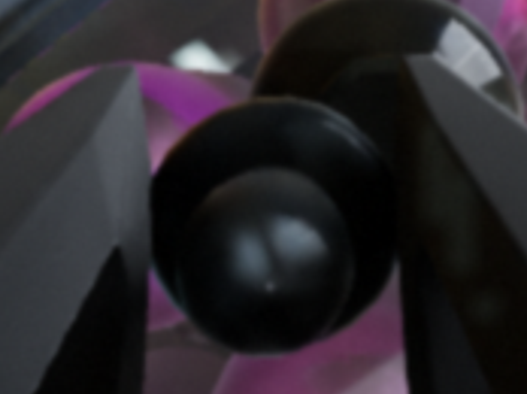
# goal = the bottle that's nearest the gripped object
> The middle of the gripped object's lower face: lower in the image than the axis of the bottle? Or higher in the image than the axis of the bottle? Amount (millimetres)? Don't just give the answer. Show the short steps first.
Leading end at (276, 209), bottle at (389, 138)
Gap along the axis ≈ 3.3 mm
Pushed straight on, it lands at (279, 204)
Its miss has a component of 66.5 px toward the bottom of the picture
Scale that way ≈ 10.0 px/mm
Offset = 66.5 / 10.0 = 6.6 mm
=> lower, 6.6 mm
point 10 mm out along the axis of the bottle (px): (392, 144)
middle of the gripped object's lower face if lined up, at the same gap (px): (390, 140)
